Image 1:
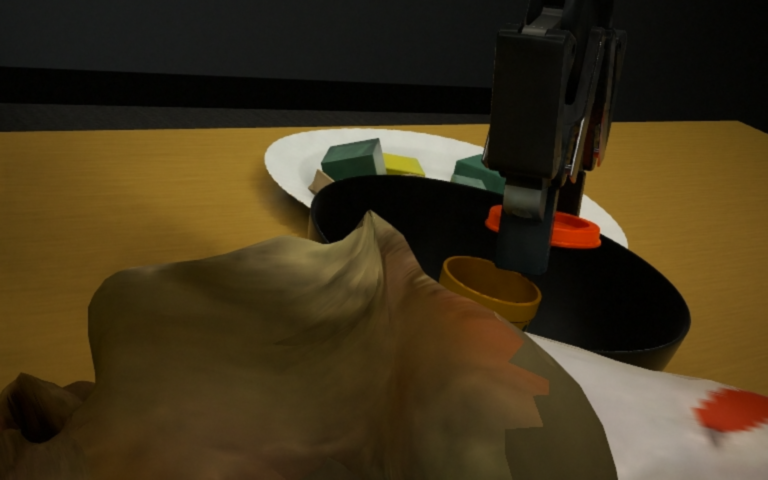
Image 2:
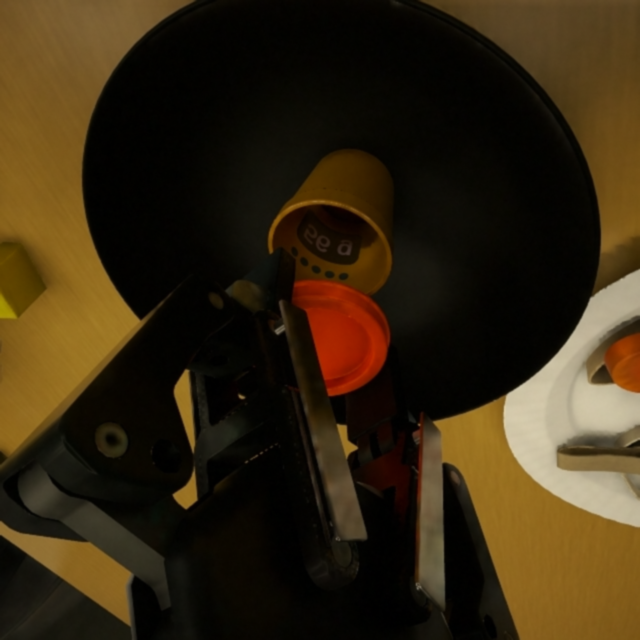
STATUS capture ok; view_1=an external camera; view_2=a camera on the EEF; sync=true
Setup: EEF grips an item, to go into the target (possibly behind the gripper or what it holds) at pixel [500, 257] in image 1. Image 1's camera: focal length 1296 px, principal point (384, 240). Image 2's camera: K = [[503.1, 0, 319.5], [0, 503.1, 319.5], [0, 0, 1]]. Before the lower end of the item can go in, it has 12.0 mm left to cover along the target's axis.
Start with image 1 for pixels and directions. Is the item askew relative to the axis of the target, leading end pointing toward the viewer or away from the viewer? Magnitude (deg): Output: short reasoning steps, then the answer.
If it were straight, the item would be seen about 72° from end-on
It's seen about 81° from end-on
Its tail end leans 81 - 72 = 9° away from the viewer, so its leading end points toward the viewer
Final answer: 9 degrees toward

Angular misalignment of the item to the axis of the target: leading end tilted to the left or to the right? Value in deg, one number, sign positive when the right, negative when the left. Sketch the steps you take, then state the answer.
Leading end at (542, 235)
10 mm back along its center line: (547, 212)
If it were straight, that would be at (549, 214)
The difference has a component of 2.5 px to the left
At about 2.31 px/mm, that's 2.5 / 2.31 = 1.1 mm
Its tail end leans asin(1.1 / 10) = 6° that way, so its leading end points to the right
Final answer: 6

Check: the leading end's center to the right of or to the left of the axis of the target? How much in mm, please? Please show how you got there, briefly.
Leading end at (542, 235), target at (500, 257)
Gap along the axis ≈ 12.0 mm
Pushed straight in, it lands at (535, 259)
Its miss has a component of 33.2 px to the right
Scale that way ≈ 2.29 px/mm
Offset = 33.2 / 2.29 = 14.5 mm
Final answer: 14.5 mm right

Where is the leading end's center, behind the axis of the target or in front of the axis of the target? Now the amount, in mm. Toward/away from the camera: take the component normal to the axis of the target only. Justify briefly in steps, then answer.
Image 1: leading end at (542, 235), target at (500, 257)
Image 2: leading end at (316, 336), target at (322, 274)
Let g be the gap along the axis, d the offset away from image 1's camera, and s the offset to the right in image 1
s ≈ 14.5 mm
In image 1 it looks 15.0 mm out along the axis: 0.94 g + 0.34 d = 15.0
In image 2 it looks 5.0 mm across the axis (right is positive): 0.93 d - 0.38 s = 5.0
Solving: g = 11.9 mm, d = 11.3 mm
Final answer: 11.3 mm behind
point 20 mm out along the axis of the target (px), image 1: (513, 215)
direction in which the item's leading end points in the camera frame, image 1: [-0.17, 0.97, 0.18]
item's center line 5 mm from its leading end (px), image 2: (316, 346)
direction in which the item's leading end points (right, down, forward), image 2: [0.01, -0.69, 0.73]
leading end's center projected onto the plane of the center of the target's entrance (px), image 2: (323, 314)
